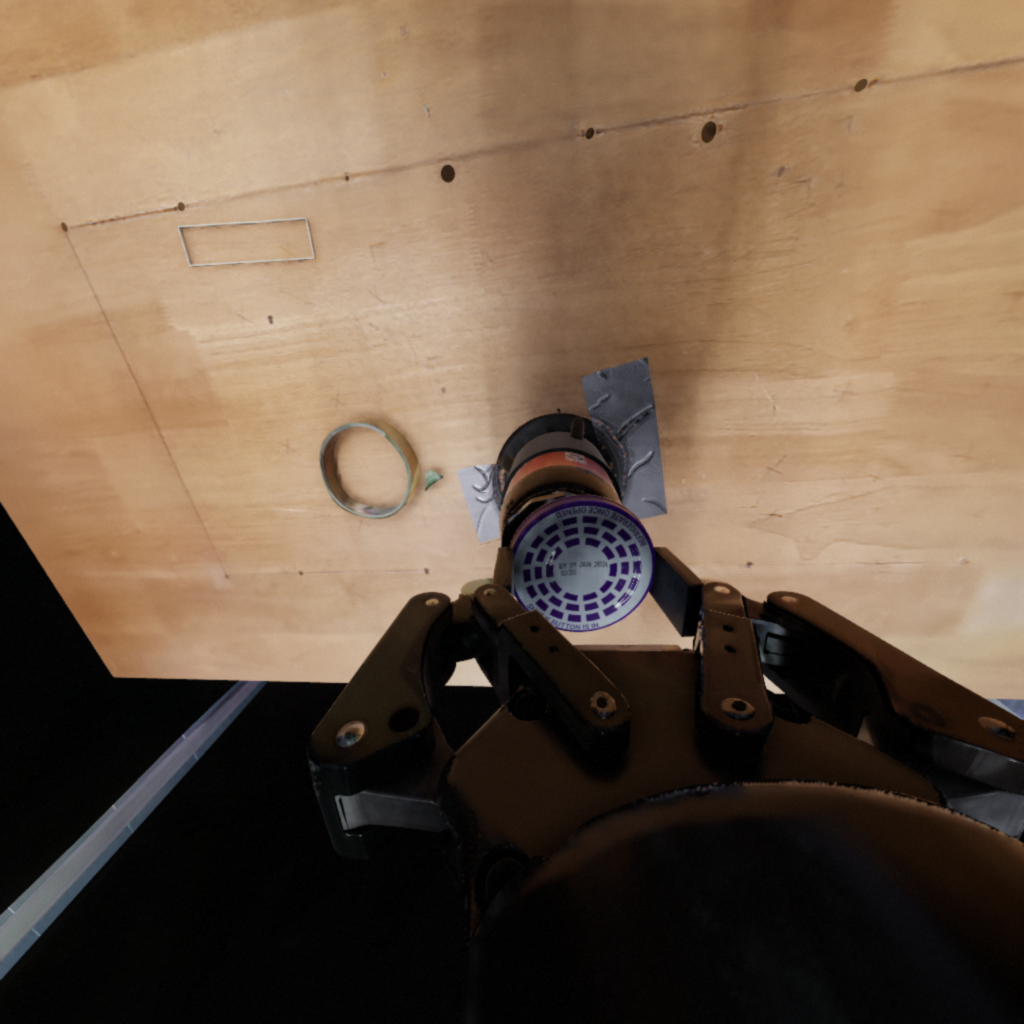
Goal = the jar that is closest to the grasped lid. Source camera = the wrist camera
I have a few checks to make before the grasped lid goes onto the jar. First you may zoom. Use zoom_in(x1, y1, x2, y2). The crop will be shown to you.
zoom_in(470, 410, 760, 700)
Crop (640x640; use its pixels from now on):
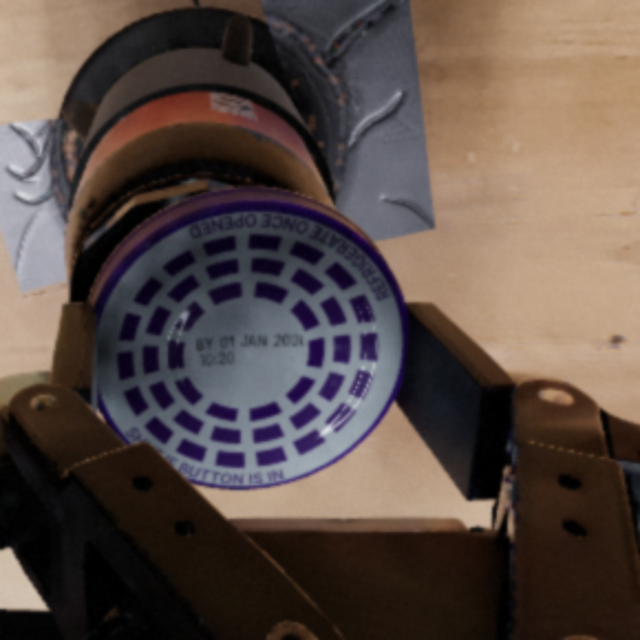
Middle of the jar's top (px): [202, 320]
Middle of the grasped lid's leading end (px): [240, 337]
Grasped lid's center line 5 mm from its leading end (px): [244, 348]
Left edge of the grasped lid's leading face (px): [83, 356]
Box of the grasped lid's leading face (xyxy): [83, 186, 400, 469]
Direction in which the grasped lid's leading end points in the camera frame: [0.01, -0.33, 0.95]
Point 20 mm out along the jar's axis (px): [204, 369]
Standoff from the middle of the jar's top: 5 mm
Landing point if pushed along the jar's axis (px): [238, 327]
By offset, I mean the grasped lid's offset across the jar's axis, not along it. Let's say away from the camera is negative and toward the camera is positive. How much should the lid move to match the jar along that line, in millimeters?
+2 mm
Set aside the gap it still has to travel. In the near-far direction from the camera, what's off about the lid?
It's too far from the camera.
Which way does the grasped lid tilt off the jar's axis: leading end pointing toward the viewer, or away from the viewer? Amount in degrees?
Away, 1.7°
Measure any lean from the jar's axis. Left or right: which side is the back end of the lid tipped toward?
Right
